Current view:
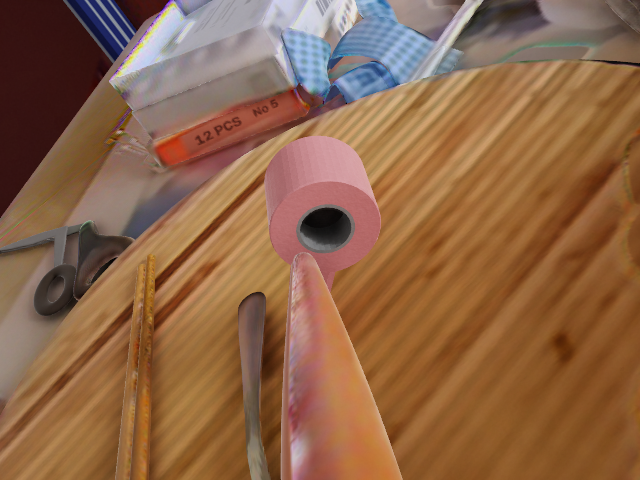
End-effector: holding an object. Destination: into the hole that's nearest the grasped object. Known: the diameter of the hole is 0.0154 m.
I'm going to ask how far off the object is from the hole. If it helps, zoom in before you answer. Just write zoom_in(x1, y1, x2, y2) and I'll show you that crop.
zoom_in(220, 180, 380, 340)
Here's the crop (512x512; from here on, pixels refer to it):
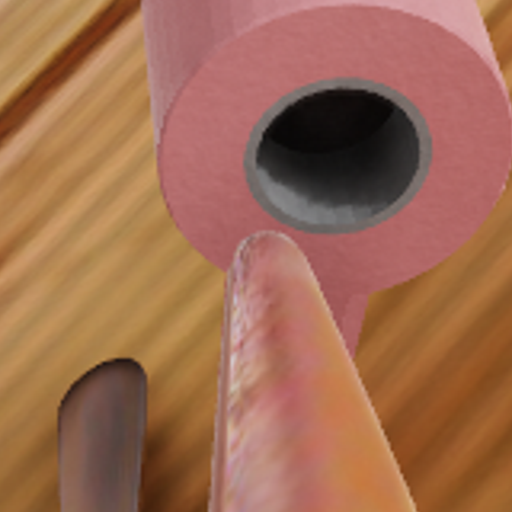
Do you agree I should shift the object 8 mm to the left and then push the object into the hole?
No. That move goes the wrong way. Shift the object 8 mm to the right. Then push it straight in.
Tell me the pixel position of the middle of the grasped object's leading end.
[264, 247]
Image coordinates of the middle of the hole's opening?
[338, 158]
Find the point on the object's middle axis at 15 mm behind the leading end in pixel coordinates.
[281, 353]
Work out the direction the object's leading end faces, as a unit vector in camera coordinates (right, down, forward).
[-0.12, -0.57, 0.82]
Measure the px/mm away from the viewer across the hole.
8.8
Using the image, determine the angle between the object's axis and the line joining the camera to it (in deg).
37
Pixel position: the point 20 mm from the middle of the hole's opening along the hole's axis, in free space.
[367, 289]
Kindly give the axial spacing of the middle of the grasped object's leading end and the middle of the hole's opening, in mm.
10
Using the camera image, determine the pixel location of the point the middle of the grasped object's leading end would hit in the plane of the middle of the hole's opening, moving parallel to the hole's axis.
[253, 182]
